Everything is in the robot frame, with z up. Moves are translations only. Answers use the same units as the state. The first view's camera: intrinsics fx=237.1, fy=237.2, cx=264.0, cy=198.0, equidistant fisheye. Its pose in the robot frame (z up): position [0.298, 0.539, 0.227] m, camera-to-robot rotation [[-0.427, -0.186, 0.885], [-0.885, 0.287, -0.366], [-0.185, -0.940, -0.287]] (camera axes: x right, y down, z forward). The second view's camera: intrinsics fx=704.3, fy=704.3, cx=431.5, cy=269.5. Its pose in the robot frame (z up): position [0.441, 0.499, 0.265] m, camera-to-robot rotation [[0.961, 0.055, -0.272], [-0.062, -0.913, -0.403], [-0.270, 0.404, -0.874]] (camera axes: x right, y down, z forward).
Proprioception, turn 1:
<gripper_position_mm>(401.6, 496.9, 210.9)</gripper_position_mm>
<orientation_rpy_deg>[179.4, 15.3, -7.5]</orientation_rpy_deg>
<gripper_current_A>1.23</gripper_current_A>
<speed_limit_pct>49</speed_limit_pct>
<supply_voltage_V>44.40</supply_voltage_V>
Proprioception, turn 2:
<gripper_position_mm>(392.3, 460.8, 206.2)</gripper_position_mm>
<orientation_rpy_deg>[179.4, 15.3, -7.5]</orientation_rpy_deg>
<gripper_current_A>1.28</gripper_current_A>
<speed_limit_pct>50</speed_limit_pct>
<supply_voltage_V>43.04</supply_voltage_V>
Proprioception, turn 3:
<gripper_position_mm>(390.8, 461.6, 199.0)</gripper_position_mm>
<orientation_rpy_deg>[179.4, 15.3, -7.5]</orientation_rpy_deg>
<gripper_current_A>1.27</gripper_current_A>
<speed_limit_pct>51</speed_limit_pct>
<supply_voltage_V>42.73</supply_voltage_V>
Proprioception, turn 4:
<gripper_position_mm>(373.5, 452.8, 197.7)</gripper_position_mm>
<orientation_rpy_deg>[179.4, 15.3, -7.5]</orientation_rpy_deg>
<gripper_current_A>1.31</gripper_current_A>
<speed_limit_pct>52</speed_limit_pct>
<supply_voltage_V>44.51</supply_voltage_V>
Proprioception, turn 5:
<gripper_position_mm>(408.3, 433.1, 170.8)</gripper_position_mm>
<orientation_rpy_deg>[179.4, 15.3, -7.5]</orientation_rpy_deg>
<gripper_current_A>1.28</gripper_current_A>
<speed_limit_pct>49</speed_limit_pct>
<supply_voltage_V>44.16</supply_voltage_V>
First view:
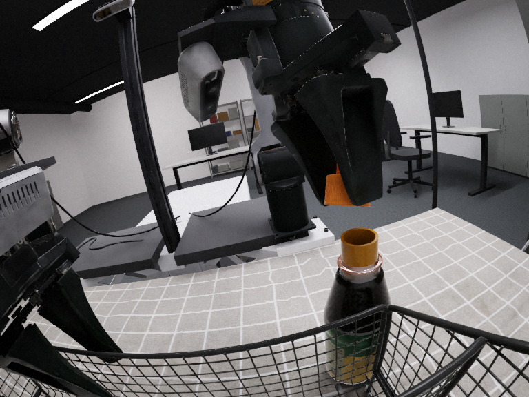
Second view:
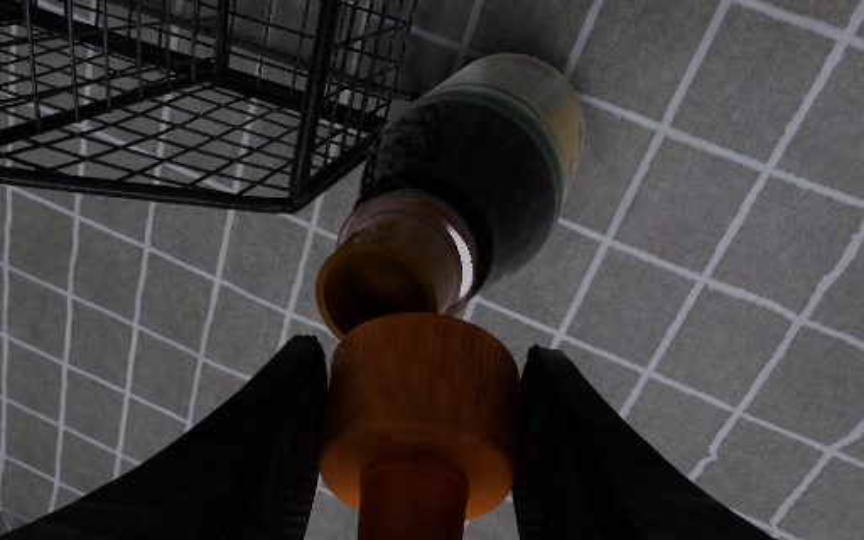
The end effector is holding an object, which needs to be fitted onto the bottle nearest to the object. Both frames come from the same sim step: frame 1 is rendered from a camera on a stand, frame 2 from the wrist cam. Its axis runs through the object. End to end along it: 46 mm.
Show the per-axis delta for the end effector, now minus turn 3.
(17.5, -28.5, -28.2)
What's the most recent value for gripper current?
1.28 A
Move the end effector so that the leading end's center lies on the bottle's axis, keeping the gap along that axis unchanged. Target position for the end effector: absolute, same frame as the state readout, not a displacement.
(393.7, 437.4, 170.8)
